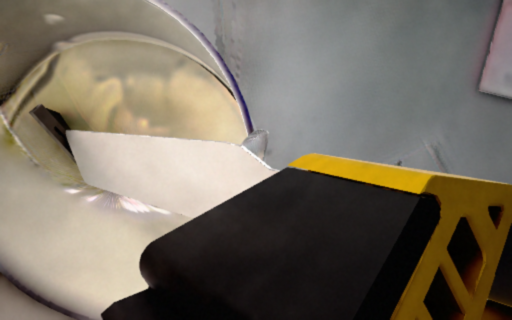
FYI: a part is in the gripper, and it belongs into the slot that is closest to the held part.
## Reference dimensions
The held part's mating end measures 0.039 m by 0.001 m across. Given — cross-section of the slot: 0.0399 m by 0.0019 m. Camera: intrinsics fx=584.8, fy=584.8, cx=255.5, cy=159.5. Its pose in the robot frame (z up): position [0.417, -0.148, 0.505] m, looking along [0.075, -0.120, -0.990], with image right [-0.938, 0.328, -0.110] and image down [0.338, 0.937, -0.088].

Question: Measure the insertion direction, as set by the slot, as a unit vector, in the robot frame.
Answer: [0.51, -0.31, -0.80]

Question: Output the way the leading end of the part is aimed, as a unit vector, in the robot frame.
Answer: [0.56, -0.34, -0.76]

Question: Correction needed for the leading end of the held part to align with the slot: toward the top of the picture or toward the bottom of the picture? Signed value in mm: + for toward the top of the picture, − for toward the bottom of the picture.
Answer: 4.7

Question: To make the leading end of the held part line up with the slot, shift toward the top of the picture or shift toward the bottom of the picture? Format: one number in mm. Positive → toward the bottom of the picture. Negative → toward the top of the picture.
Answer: -4.7

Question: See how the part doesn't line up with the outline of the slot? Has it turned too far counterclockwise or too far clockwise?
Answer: clockwise

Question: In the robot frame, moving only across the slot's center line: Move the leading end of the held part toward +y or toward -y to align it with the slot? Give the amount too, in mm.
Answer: -y, 4.1 mm

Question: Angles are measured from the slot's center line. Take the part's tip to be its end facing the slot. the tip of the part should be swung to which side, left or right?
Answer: right

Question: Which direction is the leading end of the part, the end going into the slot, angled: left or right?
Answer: left

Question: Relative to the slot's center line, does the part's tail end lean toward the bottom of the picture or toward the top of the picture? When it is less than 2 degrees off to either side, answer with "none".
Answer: none

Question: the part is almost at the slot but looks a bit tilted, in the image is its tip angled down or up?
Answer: its tip is angled up.
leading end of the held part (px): (74, 156)
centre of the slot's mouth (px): (74, 149)
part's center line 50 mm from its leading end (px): (99, 161)
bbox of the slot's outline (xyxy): [53, 126, 95, 171]
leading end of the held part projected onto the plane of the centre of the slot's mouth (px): (72, 156)
